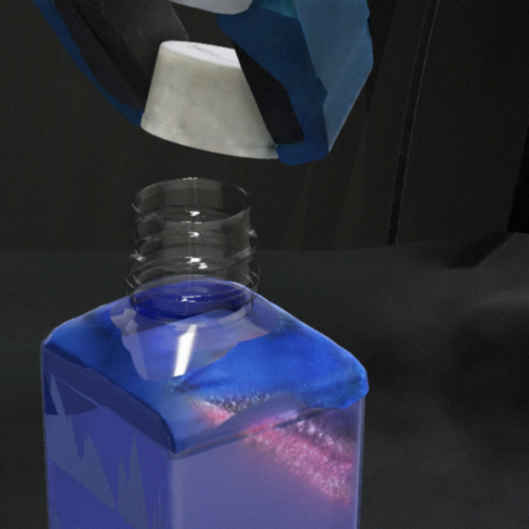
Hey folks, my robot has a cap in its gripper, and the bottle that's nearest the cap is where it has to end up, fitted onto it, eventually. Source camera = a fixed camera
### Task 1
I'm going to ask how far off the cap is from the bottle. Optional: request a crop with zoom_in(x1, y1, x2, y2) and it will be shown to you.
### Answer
zoom_in(90, 0, 360, 270)
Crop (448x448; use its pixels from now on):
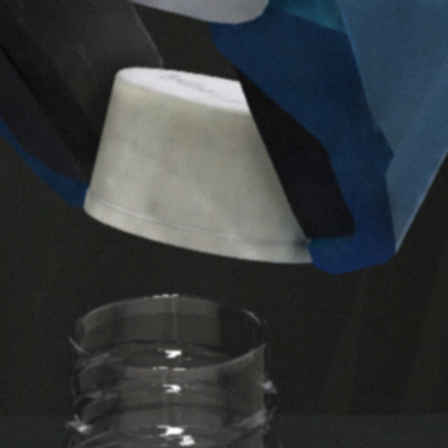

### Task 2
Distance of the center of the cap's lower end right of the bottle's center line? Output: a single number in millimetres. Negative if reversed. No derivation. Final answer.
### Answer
6.0

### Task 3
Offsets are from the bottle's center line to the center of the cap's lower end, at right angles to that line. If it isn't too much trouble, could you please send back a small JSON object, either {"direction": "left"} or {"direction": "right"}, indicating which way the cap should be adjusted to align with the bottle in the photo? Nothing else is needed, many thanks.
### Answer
{"direction": "left"}

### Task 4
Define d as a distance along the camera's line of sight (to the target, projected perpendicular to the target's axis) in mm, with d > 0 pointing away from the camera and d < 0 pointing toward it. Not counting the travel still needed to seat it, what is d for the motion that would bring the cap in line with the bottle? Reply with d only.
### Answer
-4.1

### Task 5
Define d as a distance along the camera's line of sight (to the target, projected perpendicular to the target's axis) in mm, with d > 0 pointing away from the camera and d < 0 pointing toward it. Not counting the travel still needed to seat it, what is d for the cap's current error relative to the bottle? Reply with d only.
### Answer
4.1

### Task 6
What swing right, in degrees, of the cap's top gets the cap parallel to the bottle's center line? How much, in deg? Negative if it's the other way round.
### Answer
-12

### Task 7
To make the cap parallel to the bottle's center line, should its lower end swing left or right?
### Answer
Right

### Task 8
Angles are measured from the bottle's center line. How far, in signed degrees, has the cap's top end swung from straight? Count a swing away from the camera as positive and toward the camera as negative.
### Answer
+11°

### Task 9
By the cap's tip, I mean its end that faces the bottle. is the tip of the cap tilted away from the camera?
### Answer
no
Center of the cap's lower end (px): (204, 231)
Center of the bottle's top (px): (168, 329)
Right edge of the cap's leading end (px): (325, 255)
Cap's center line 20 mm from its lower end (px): (228, 113)
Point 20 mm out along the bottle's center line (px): (167, 216)
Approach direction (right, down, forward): [-0.01, 0.91, 0.42]
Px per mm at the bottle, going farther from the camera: 2.3
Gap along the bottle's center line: 15.7 mm
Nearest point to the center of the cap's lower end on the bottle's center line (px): (168, 240)
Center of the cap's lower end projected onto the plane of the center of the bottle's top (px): (205, 319)
